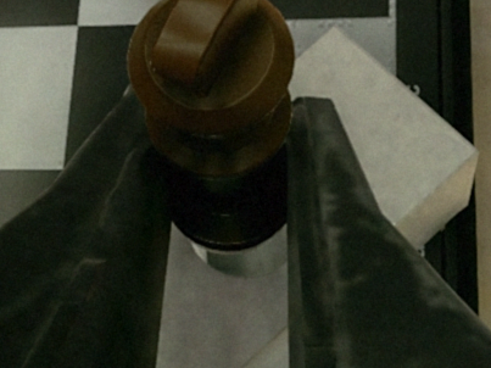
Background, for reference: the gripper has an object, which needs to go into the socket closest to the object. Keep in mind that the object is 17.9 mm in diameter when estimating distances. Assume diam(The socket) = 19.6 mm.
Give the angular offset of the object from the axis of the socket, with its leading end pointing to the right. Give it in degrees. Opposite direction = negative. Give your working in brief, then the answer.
Leading end at (230, 195)
50 mm back along its center line: (206, 29)
If it were straight, that would be at (163, 33)
The difference has a component of 41.5 px to the right
At about 10.43 px/mm, that's 41.5 / 10.43 = 4.0 mm
Its upper end leans asin(4.0 / 50) = 5° that way, so its leading end points to the left
Answer: -5
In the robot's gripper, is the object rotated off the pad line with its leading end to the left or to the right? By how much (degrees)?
0 degrees
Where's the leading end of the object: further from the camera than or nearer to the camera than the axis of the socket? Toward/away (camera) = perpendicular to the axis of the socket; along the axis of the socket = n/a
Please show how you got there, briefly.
Leading end at (230, 195), socket at (246, 217)
Gap along the axis ≈ 26.9 mm
Pushed straight in, it lands at (252, 248)
Its miss has a component of 30.4 px nearer to the camera
Scale that way ≈ 5.96 px/mm
Offset = 30.4 / 5.96 = 5.1 mm
Answer: nearer
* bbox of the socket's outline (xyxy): [186, 161, 307, 276]
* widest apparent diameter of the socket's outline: 122 px
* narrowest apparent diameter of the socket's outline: 115 px
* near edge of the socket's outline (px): (268, 272)
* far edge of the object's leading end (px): (208, 140)
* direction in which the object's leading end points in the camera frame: [0.11, 0.35, 0.93]
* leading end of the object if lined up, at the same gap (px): (224, 161)
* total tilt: 5 degrees
